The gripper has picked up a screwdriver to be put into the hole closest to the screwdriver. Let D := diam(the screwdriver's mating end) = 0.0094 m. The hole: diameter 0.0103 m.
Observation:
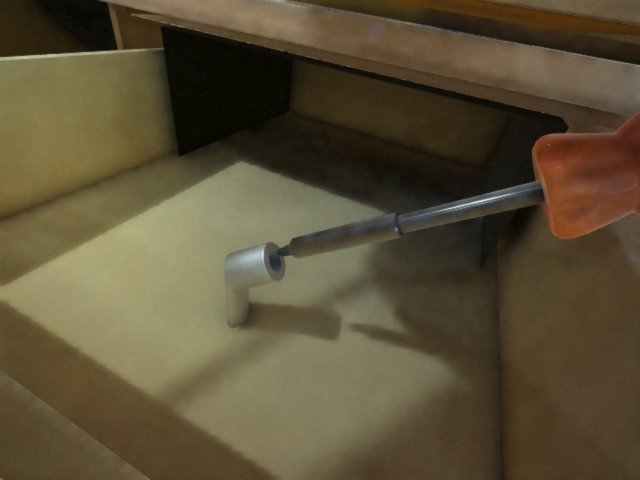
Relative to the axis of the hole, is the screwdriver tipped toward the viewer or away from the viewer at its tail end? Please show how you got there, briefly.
Leading end at [276, 252]
50 mm back along its center line: [376, 229]
If it were straight, that would be at [381, 224]
The difference has a component of 4.1 px toward the viewer
At about 0.49 px/mm, that's 4.1 / 0.49 = 8.4 mm
Its tail end leans asin(8.4 / 50) = 10° that way, so its leading end points away from the viewer
Final answer: Toward
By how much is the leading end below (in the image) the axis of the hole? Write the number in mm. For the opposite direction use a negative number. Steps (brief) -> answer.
Leading end at [276, 252], hole at [275, 261]
Gap along the axis ≈ 2.1 mm
Pushed straight in, it lands at [272, 253]
Its miss has a component of 7.9 px toward the top of the picture
Scale that way ≈ 2.15 px/mm
Offset = 7.9 / 2.15 = 3.7 mm
Final answer: -3.7
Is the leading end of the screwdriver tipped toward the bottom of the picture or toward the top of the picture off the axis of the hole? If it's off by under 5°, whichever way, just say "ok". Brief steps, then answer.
Leading end at [276, 252]
50 mm back along its center line: [376, 229]
If it were straight, that would be at [381, 224]
The difference has a component of 3.6 px toward the bottom of the picture
At about 2.57 px/mm, that's 3.6 / 2.57 = 1.4 mm
Its tail end leans asin(1.4 / 50) = 2° that way, so its leading end points toward the top of the picture
Final answer: ok
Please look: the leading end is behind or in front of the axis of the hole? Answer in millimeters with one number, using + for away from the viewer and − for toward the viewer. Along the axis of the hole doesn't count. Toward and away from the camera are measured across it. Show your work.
Leading end at [276, 252], hole at [275, 261]
Gap along the axis ≈ 2.1 mm
Pushed straight in, it lands at [272, 253]
Its miss has a component of 0.4 px toward the viewer
Scale that way ≈ 1.11 px/mm
Offset = 0.4 / 1.11 = 0.4 mm
Final answer: -0.4
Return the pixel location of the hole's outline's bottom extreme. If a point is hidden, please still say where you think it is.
[277, 272]
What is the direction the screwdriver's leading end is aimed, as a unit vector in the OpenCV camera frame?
[-0.83, 0.20, 0.52]
